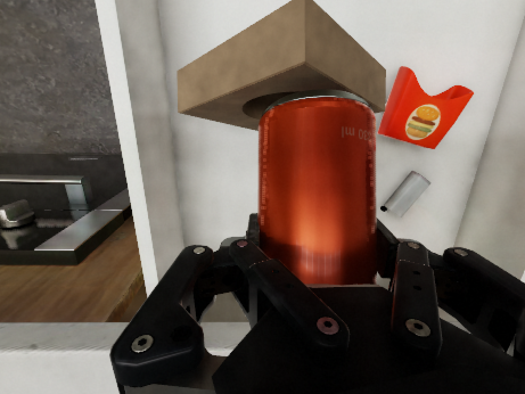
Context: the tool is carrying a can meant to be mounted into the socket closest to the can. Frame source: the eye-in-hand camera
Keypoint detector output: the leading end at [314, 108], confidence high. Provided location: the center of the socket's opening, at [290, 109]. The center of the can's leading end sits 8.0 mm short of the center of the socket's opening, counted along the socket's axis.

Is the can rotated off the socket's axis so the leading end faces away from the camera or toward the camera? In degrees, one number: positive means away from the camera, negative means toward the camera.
+4
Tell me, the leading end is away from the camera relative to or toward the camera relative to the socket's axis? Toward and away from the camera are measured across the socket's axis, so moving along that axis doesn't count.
Toward
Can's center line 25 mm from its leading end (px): [314, 151]
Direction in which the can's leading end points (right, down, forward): [0.00, -1.00, 0.03]
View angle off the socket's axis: 73°
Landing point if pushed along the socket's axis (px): [314, 94]
